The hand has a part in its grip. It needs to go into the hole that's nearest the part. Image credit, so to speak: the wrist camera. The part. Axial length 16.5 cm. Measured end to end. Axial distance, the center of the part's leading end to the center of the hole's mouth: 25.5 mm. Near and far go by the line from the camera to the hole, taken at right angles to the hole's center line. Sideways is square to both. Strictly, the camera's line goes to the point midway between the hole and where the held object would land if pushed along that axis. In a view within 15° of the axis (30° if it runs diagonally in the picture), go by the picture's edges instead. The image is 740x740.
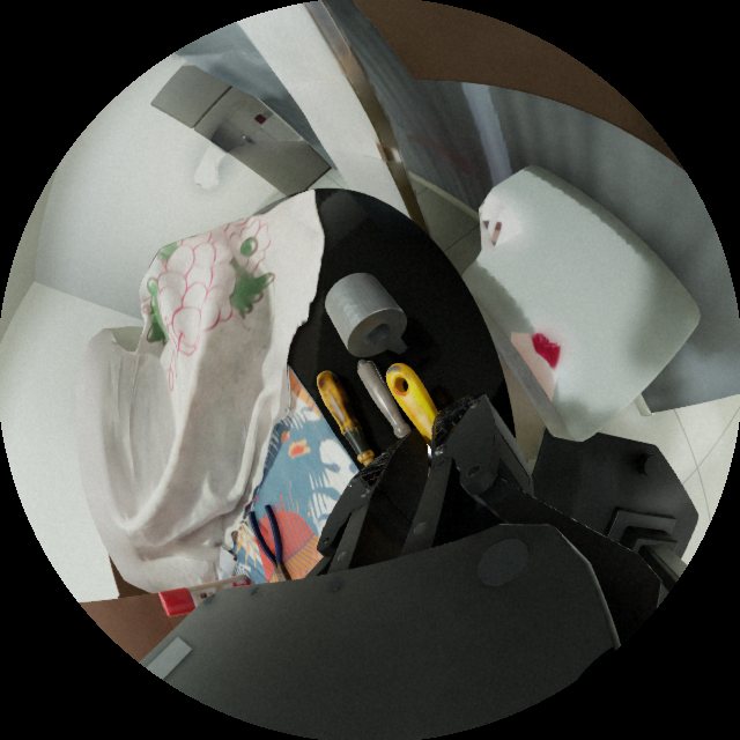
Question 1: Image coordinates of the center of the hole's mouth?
[378, 334]
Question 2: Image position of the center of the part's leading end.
[392, 365]
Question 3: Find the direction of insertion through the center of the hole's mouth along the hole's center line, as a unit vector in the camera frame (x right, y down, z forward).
[-0.44, -0.76, 0.48]
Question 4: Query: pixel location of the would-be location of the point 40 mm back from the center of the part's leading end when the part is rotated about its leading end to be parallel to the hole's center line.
[424, 417]
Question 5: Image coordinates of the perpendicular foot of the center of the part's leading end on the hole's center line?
[396, 362]
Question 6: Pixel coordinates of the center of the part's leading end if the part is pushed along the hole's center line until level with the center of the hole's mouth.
[374, 337]
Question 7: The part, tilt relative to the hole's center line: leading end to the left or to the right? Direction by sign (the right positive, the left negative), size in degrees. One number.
-0.4
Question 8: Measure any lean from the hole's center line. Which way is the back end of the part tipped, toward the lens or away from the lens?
Away from the lens
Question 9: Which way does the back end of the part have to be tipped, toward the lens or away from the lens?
Toward the lens
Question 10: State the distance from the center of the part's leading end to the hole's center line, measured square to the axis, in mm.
3.3 mm
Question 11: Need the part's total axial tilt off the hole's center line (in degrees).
4.5°
